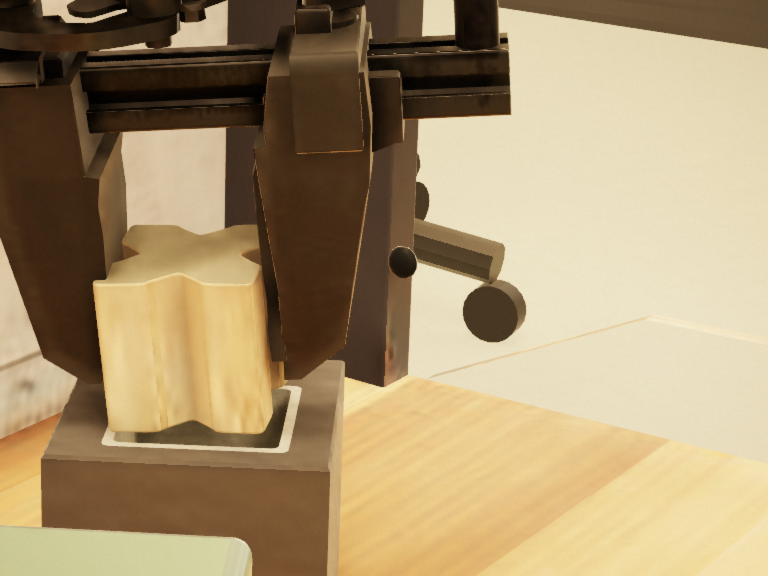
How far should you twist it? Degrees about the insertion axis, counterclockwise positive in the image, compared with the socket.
+6
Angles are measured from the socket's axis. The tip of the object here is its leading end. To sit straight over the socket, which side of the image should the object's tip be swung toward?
Left
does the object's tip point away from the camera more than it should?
yes
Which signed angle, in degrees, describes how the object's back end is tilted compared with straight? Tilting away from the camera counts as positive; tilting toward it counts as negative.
-4°
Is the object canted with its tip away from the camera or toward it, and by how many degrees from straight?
Tip away from the camera, 4°
